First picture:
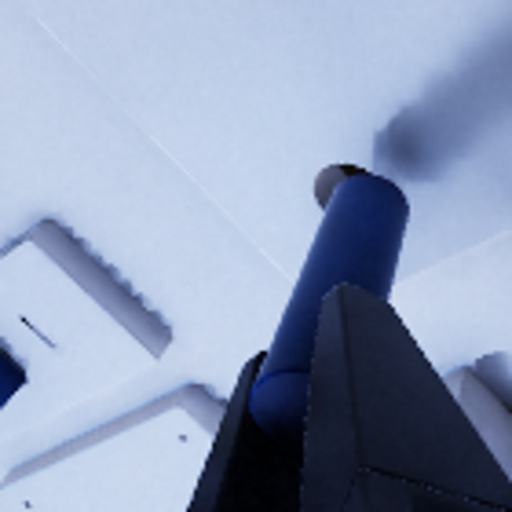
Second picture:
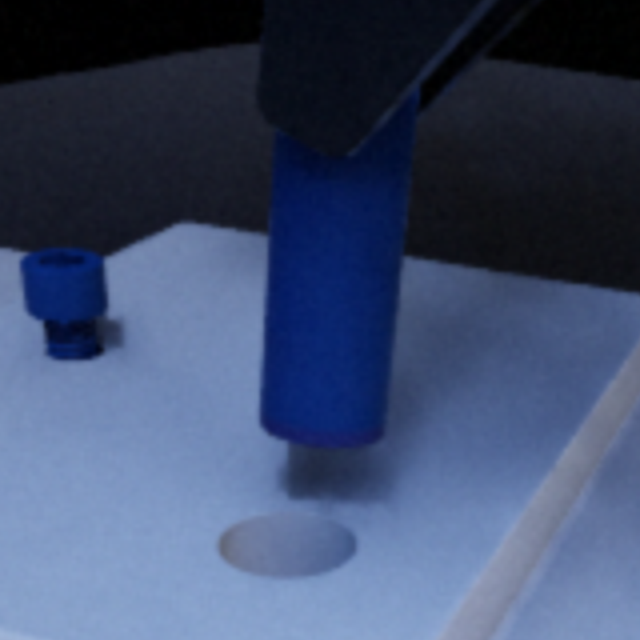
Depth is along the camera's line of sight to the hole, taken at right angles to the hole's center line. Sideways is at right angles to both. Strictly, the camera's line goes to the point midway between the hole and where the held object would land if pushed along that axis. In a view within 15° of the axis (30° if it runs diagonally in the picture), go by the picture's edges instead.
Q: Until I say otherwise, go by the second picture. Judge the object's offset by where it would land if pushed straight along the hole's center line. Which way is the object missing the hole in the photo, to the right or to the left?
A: It's missing it to the right.
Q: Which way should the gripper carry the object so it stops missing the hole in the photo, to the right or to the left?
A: It should carry it to the left.
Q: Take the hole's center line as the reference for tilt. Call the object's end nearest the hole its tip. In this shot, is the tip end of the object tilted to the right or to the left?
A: It's tilted to the left.
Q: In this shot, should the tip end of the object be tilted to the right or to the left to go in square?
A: It should be tilted to the right.
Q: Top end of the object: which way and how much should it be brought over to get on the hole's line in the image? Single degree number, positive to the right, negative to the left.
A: -5°
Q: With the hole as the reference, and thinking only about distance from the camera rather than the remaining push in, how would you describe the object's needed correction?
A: Closer to the camera
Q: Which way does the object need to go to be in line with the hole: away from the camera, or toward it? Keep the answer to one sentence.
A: It needs to go toward the camera.
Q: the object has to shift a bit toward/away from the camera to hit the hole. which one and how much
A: toward, 9.9 mm
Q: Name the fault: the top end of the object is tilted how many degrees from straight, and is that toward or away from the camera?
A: 7 degrees away from the camera
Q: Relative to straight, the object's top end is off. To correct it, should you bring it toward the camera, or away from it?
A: toward
